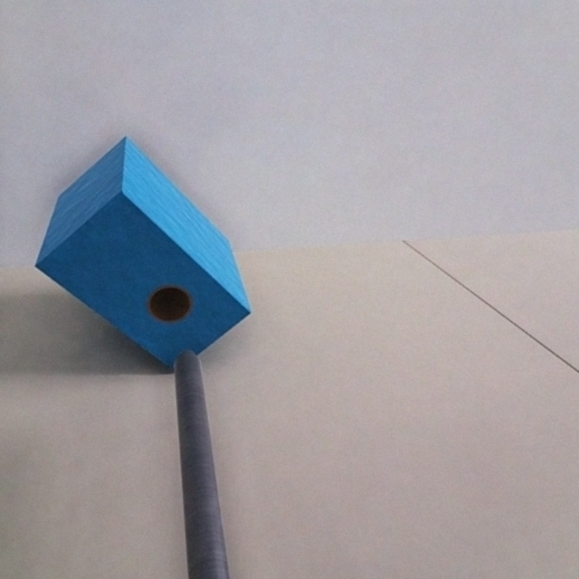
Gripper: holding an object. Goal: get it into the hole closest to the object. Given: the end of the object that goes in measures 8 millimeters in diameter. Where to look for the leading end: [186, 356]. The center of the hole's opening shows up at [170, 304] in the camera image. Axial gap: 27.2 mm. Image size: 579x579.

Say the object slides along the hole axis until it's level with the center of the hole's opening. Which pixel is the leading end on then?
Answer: [180, 308]
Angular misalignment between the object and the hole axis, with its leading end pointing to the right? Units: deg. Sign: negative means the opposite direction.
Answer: 1
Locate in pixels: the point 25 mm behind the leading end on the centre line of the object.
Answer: [192, 412]
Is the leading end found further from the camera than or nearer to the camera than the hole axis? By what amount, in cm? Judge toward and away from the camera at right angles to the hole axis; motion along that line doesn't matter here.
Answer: 0.20 cm further
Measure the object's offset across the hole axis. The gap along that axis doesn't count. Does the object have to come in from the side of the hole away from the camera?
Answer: Yes
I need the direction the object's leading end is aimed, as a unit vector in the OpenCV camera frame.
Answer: [-0.22, -0.50, 0.84]
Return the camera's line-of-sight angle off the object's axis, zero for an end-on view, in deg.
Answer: 37
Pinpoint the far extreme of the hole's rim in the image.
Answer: [171, 320]
